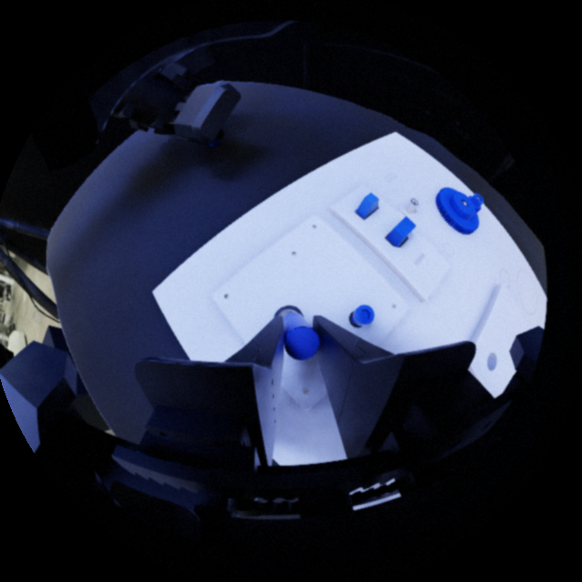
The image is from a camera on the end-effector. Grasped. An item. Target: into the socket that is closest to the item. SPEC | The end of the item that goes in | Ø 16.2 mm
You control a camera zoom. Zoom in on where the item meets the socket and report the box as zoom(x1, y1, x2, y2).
zoom(250, 250, 360, 360)
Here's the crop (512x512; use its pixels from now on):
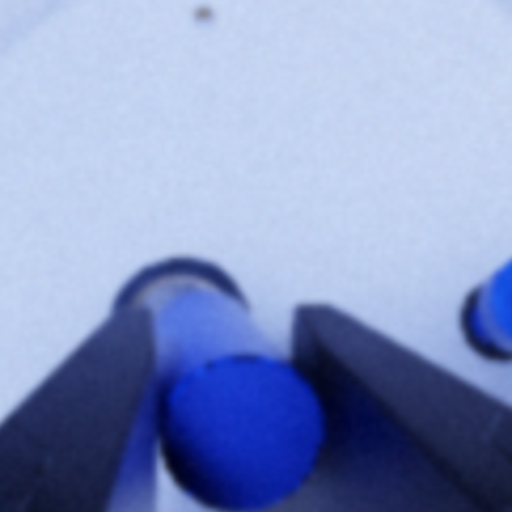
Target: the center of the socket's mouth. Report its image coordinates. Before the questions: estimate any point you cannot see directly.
[179, 329]
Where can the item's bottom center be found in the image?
[203, 343]
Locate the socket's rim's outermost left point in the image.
[122, 329]
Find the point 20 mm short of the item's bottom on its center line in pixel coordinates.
[215, 371]
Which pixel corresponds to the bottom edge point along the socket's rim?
[179, 386]
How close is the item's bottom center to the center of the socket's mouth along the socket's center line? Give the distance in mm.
Unclear from nearly end-on: roughly 0 to 16 mm. A side view would settle it.
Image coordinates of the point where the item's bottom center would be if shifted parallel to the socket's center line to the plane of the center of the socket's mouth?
[203, 346]
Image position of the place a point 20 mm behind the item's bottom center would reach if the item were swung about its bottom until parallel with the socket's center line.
[199, 322]
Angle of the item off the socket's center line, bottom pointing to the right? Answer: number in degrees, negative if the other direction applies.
-6
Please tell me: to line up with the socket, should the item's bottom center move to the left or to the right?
left
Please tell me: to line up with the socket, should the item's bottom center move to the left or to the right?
left
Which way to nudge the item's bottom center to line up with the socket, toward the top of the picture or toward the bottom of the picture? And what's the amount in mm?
up, 2.6 mm
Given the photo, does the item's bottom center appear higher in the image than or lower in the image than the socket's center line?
lower
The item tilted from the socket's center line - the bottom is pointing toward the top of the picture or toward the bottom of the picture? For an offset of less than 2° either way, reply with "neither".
up
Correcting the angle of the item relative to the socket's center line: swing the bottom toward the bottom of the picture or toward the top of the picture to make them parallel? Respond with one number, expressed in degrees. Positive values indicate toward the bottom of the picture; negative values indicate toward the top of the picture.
18
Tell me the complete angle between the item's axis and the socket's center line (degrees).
19°
